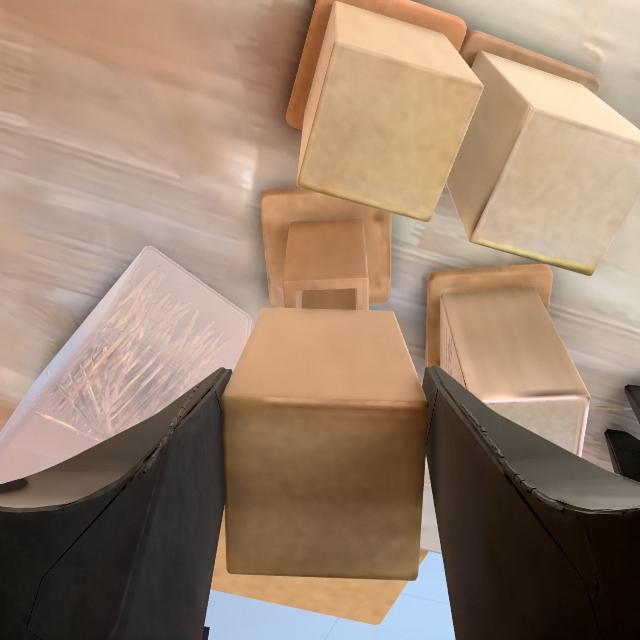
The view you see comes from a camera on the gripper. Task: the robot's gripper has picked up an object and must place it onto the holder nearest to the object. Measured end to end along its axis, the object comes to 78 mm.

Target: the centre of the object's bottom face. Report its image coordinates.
[326, 372]
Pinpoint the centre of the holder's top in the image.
[327, 315]
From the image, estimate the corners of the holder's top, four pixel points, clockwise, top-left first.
[281, 280], [369, 277], [370, 347], [288, 350]
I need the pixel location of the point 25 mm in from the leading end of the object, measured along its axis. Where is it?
[326, 400]
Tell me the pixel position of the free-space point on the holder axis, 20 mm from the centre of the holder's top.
[326, 346]
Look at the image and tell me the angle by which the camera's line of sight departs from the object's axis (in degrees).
19
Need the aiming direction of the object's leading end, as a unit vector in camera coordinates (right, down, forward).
[0.02, -0.25, 0.97]
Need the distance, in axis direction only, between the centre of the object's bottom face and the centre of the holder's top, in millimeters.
37.5
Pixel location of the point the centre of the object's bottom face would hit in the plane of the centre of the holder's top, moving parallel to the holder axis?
[327, 310]
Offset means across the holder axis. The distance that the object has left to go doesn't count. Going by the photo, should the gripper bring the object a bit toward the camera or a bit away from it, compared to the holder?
A bit away from the camera, 1.9 mm.
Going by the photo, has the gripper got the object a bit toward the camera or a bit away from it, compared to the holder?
A bit toward the camera, 1.9 mm.
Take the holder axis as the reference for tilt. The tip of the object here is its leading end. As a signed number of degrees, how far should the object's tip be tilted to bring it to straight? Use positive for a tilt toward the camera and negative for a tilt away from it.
+19°
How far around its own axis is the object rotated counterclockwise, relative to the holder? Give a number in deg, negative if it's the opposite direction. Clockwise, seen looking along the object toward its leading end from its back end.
-4
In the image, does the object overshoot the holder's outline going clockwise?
Yes.
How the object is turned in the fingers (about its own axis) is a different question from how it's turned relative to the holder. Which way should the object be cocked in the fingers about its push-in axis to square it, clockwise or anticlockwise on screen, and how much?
anticlockwise, 2°
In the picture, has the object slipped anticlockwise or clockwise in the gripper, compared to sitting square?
clockwise
